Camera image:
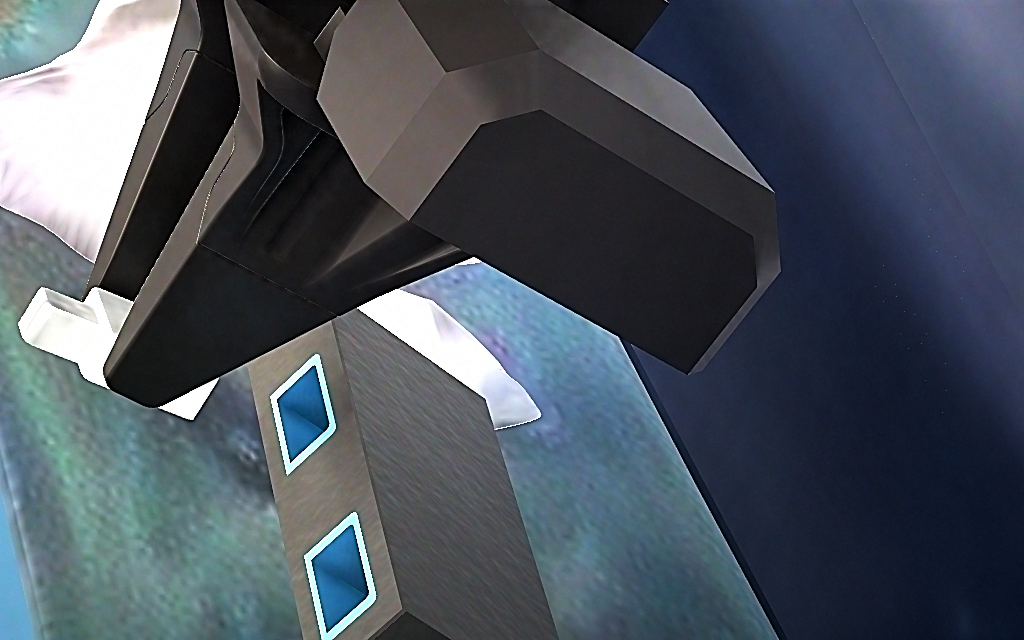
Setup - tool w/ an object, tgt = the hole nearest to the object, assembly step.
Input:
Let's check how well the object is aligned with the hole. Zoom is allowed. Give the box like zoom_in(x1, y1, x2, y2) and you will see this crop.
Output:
zoom_in(0, 150, 450, 600)
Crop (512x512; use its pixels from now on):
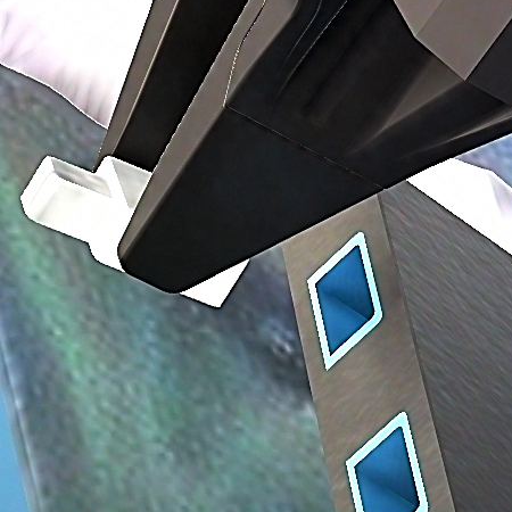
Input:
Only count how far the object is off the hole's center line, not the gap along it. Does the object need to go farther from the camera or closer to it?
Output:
Farther from the camera, by 2.1 mm.
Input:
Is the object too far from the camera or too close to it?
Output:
Too close to the camera, by 2.1 mm.
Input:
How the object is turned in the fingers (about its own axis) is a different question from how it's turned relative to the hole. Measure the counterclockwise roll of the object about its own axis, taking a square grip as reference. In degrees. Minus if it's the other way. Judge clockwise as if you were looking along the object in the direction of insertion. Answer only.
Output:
-1
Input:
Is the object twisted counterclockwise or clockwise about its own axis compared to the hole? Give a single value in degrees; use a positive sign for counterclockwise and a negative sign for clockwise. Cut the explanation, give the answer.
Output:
7
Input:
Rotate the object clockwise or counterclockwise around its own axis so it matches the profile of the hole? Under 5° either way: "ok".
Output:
Clockwise
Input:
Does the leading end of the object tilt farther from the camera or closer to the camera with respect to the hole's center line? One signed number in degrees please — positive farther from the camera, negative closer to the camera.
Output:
-2
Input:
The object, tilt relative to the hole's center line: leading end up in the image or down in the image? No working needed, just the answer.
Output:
Up
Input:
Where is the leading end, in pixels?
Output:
(226, 255)
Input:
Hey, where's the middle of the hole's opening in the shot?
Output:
(344, 298)
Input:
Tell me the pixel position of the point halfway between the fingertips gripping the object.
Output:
(137, 250)
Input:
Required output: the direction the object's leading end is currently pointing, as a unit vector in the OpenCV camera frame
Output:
[0.79, 0.35, 0.50]
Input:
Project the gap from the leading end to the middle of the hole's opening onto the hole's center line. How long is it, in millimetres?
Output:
22.2 mm
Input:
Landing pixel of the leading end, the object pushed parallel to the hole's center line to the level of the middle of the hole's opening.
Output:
(333, 326)
